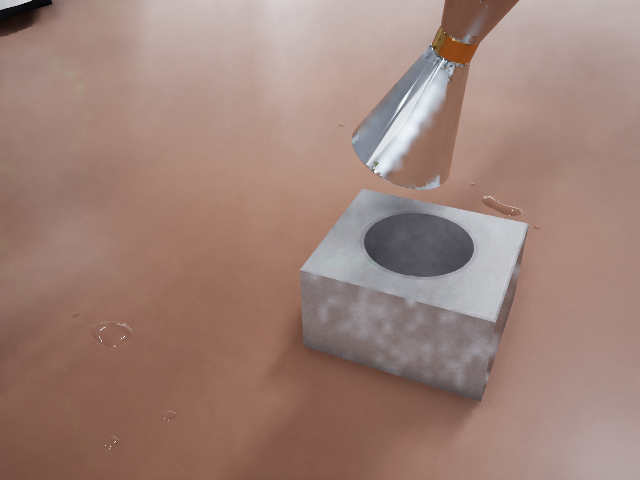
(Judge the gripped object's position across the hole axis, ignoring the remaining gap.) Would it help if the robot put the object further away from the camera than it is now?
No

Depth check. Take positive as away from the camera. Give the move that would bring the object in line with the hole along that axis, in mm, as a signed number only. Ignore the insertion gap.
-24.5

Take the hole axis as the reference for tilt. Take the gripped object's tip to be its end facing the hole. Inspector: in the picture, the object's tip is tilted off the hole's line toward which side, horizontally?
Left

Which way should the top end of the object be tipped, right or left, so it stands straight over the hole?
It should be tipped left.

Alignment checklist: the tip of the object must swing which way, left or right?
right

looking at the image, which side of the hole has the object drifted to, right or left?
left

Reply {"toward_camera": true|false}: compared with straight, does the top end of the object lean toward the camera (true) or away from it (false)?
{"toward_camera": true}

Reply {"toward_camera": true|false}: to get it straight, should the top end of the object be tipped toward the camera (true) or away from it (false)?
{"toward_camera": false}

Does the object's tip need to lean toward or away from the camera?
It needs to lean toward the camera.
